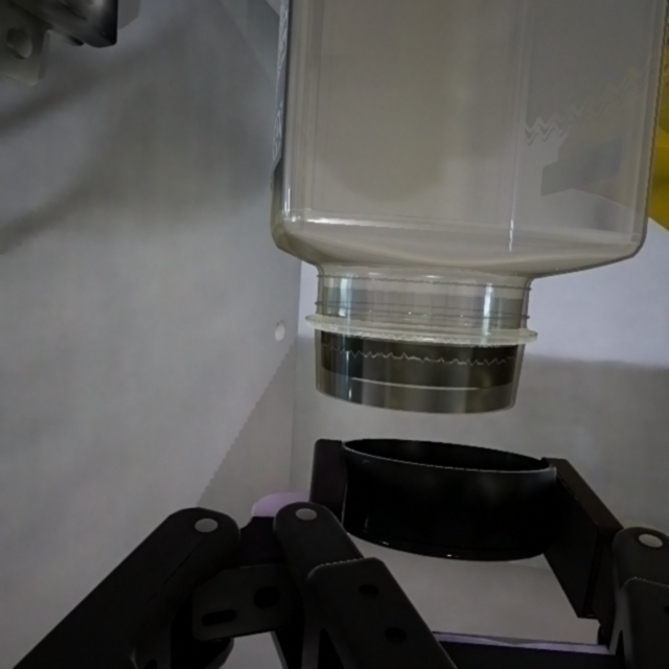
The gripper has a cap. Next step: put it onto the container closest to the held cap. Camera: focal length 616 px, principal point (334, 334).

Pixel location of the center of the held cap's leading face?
(444, 452)
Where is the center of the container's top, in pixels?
(413, 392)
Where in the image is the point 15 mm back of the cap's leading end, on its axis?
(439, 511)
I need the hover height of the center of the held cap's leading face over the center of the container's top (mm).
16.0 mm
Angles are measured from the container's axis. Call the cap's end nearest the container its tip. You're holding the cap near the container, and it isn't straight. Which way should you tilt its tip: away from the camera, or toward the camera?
toward
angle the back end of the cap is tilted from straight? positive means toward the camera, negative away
+8°
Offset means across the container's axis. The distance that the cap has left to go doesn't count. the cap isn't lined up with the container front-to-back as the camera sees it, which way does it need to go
forward, toward the camera
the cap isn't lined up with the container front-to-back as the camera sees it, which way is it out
back, away from the camera
